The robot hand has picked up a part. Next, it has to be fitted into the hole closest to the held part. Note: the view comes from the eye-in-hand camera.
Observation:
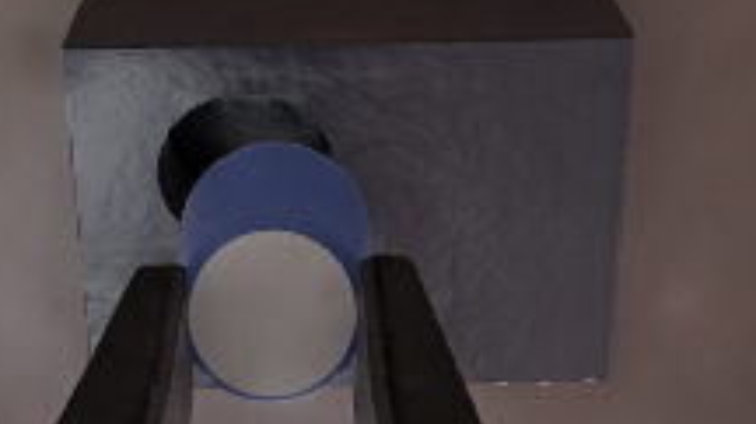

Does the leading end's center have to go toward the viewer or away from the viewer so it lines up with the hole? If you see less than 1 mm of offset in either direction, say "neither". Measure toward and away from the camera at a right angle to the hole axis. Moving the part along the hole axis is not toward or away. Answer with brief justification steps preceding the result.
Leading end at (275, 234), hole at (246, 173)
Gap along the axis ≈ 13.3 mm
Pushed straight in, it lands at (278, 157)
Its miss has a component of 17.3 px toward the viewer
Scale that way ≈ 7.46 px/mm
Offset = 17.3 / 7.46 = 2.3 mm
Answer: Away

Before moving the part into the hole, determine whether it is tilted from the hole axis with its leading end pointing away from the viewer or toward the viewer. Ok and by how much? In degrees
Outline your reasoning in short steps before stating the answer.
If it were straight, the part would be seen about 38° from end-on
It's seen about 25° from end-on
Its back end leans 38 - 25 = 13° toward the viewer, so its leading end points away from the viewer
Answer: Away, 13°

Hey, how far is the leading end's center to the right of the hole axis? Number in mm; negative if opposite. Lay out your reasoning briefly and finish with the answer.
Leading end at (275, 234), hole at (246, 173)
Gap along the axis ≈ 13.3 mm
Pushed straight in, it lands at (278, 157)
Its miss has a component of 31.2 px to the right
Scale that way ≈ 8.52 px/mm
Offset = 31.2 / 8.52 = 3.7 mm
Answer: 3.7

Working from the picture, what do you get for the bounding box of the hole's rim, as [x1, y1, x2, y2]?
[156, 93, 335, 249]

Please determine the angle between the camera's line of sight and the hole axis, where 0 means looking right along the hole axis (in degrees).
35°

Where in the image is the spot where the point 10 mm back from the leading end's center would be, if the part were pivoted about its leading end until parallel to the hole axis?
(271, 305)
